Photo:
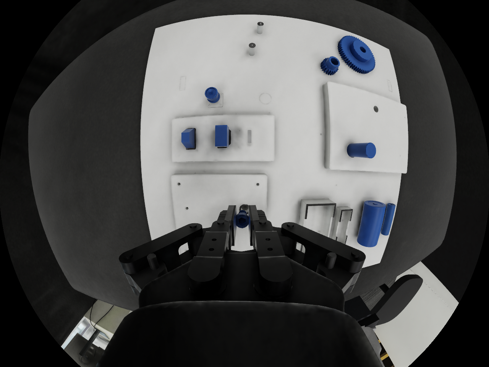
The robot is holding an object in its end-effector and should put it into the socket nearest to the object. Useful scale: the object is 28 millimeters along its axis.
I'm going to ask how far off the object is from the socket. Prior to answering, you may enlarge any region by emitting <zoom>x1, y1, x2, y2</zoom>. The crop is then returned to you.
<zoom>200, 170, 300, 270</zoom>
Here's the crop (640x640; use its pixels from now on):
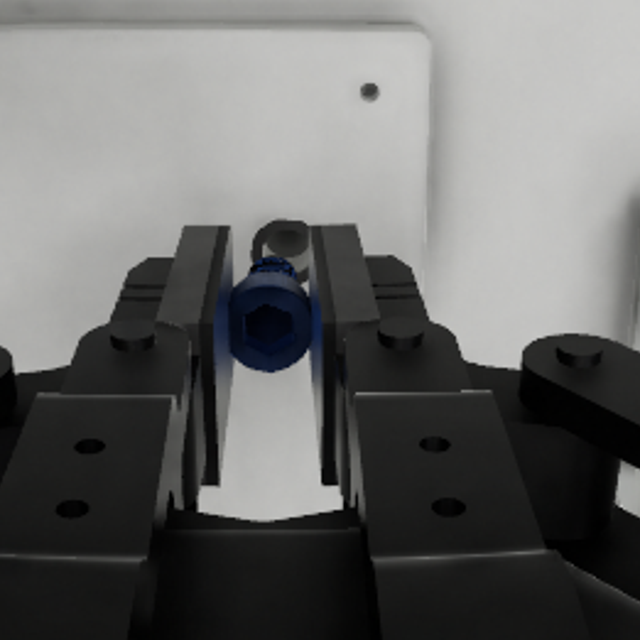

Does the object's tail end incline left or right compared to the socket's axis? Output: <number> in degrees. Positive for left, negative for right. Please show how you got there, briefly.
Leading end at x=272, y=279
20 mm back along its center line: x=270, y=313
If it were straight, that would be at x=268, y=327
The difference has a component of 1.2 px right
At about 6.91 px/mm, that's 1.2 / 6.91 = 0.2 mm
Its tail end leans asin(0.2 / 20) = 1° that way, so its leading end points left
Answer: -1

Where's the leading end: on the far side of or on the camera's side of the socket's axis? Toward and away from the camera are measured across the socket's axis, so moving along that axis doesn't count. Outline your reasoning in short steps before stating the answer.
Leading end at x=272, y=279, socket at x=287, y=253
Gap along the axis ≈ 15.5 mm
Pushed straight in, it lands at x=274, y=248
Its miss has a component of 4.1 px towards the camera
Scale that way ≈ 5.35 px/mm
Offset = 4.1 / 5.35 = 0.8 mm
Answer: camera's side

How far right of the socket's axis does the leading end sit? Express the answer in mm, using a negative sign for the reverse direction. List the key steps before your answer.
Leading end at x=272, y=279, socket at x=287, y=253
Gap along the axis ≈ 15.5 mm
Pushed straight in, it lands at x=274, y=248
Its miss has a component of 13.1 px left
Scale that way ≈ 5.68 px/mm
Offset = 13.1 / 5.68 = 2.3 mm
Answer: -2.3

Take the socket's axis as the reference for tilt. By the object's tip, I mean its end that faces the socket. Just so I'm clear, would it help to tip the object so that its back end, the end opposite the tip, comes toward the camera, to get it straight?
No

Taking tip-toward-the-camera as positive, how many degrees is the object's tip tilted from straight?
-6 degrees

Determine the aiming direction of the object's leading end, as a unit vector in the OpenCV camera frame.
[0.00, -0.07, 1.00]

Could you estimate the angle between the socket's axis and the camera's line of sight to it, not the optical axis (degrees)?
19°

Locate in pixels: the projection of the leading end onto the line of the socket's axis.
x=286, y=284
